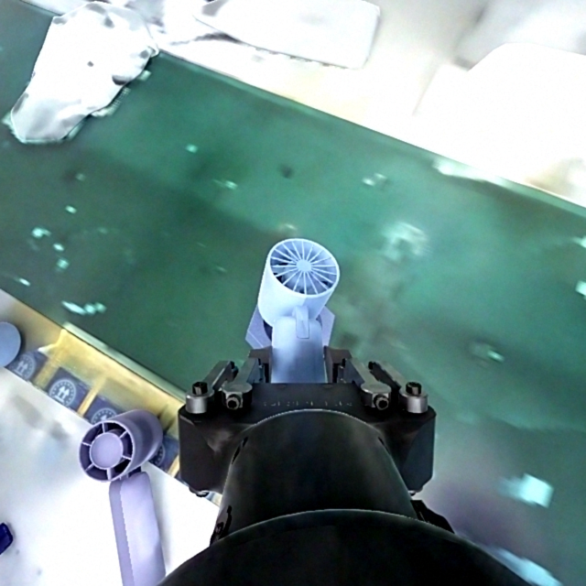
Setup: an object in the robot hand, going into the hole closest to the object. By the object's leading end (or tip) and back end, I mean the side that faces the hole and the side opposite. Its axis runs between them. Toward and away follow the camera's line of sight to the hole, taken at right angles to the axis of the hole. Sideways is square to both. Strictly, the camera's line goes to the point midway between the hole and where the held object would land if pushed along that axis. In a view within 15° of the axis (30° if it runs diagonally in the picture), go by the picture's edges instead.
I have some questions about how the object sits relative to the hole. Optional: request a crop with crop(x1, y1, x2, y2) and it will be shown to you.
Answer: crop(170, 240, 330, 400)
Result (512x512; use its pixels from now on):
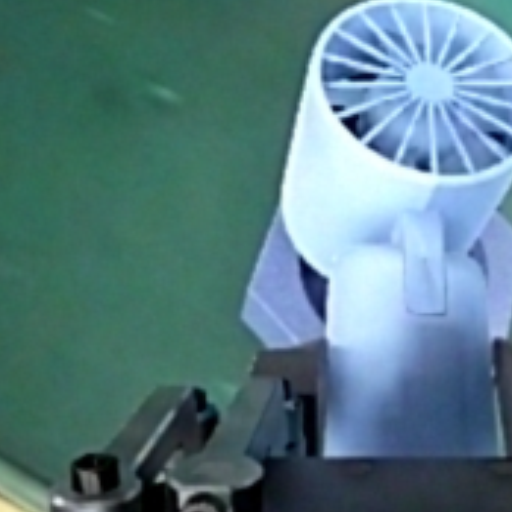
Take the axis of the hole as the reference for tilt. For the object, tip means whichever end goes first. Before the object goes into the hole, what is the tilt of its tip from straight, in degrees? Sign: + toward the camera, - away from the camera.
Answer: +8°
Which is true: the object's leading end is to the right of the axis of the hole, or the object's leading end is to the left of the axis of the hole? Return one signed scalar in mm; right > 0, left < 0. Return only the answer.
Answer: -11
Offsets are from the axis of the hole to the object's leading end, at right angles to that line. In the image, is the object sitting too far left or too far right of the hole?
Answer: Left
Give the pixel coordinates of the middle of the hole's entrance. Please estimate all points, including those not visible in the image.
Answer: (395, 264)
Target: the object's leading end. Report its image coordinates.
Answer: (378, 211)
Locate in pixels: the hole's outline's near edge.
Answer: (352, 346)
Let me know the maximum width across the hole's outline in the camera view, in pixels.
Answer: 194 px
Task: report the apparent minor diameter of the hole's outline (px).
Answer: 175 px
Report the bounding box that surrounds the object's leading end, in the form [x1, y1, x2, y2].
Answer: [282, 133, 471, 297]
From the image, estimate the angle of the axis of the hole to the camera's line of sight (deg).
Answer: 24°
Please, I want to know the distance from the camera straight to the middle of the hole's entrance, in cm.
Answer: 31.0 cm
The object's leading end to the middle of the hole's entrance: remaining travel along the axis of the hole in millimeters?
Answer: 32 mm
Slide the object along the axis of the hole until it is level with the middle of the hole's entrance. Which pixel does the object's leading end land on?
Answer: (357, 254)
